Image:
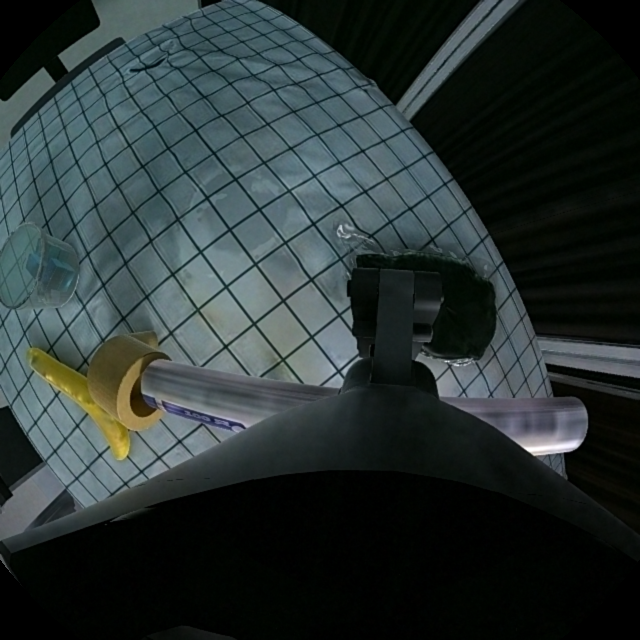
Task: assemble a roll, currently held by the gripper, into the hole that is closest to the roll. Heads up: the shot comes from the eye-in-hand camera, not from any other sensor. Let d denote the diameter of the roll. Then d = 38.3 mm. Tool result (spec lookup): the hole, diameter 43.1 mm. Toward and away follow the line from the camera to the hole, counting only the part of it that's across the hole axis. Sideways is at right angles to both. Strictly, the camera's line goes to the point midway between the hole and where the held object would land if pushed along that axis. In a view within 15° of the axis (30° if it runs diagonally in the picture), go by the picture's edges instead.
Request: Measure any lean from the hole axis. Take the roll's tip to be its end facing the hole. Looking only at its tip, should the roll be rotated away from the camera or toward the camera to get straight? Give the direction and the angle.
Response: Toward the camera, 7°
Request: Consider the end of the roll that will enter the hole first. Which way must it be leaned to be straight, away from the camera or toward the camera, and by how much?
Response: Toward the camera, 7°
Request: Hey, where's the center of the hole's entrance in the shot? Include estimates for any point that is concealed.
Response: (149,392)
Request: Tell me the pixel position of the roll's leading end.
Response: (156,382)
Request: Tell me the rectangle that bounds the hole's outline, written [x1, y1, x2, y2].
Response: [129, 367, 167, 417]
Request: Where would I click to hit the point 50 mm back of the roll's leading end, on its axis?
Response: (207,396)
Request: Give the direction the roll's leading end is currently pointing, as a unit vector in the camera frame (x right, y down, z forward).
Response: [-0.98, -0.07, 0.21]
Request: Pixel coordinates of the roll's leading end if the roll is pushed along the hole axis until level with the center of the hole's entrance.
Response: (153,381)
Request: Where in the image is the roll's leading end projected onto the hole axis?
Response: (152,394)
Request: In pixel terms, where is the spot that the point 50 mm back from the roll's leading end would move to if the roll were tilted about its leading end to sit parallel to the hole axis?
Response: (206,409)
